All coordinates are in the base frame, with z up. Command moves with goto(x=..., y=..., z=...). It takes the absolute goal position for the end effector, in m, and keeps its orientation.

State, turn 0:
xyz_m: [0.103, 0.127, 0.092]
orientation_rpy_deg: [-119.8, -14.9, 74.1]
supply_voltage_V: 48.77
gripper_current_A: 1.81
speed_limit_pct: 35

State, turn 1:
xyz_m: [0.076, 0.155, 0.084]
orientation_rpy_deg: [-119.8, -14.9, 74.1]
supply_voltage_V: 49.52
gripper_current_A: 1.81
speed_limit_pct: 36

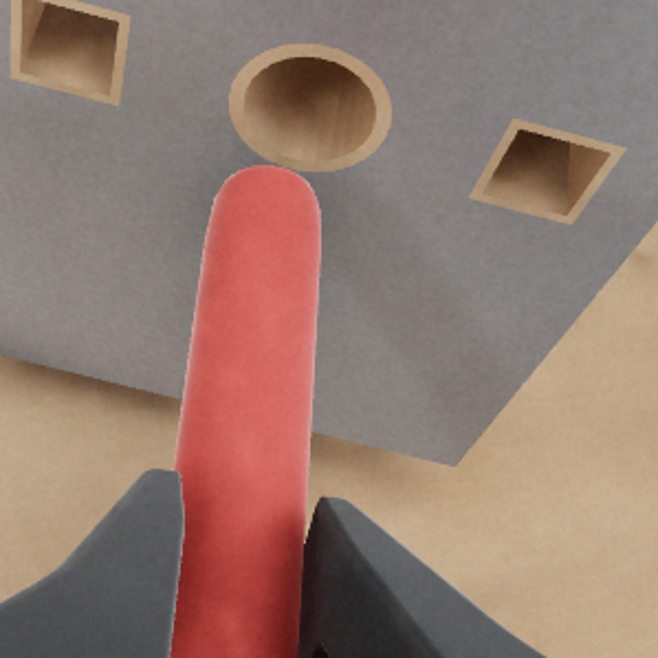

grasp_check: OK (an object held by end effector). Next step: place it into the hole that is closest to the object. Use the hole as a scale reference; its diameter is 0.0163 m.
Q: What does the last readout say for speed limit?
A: 36%
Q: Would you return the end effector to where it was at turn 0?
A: goto(x=0.103, y=0.127, z=0.092)
